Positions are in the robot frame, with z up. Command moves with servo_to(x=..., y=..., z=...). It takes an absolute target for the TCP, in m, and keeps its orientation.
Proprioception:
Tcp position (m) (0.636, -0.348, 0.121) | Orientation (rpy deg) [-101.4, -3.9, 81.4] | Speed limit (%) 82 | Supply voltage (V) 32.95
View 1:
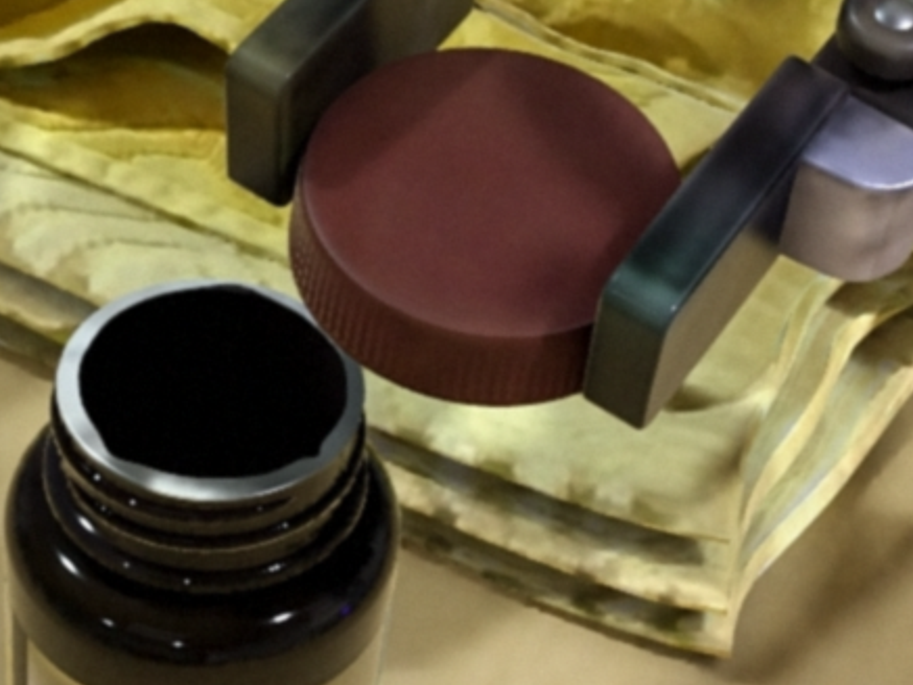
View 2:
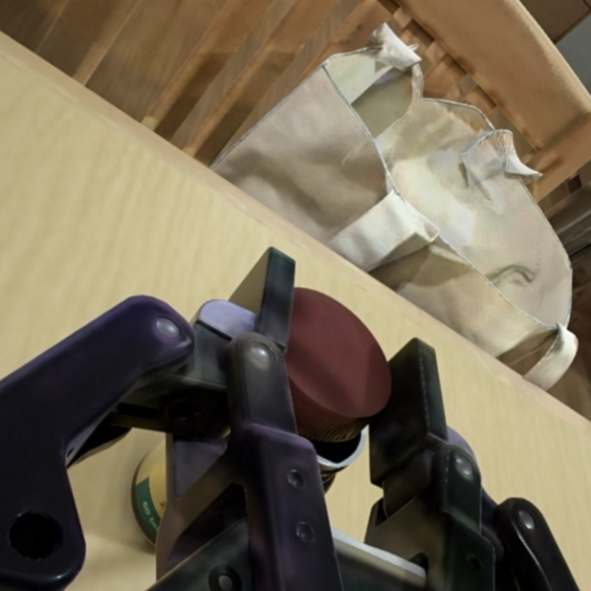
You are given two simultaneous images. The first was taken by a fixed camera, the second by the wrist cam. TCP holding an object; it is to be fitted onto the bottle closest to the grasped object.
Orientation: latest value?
[-101.4, -3.9, 81.4]
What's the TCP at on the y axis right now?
-0.348
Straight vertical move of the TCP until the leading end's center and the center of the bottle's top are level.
servo_to(x=0.636, y=-0.348, z=0.095)
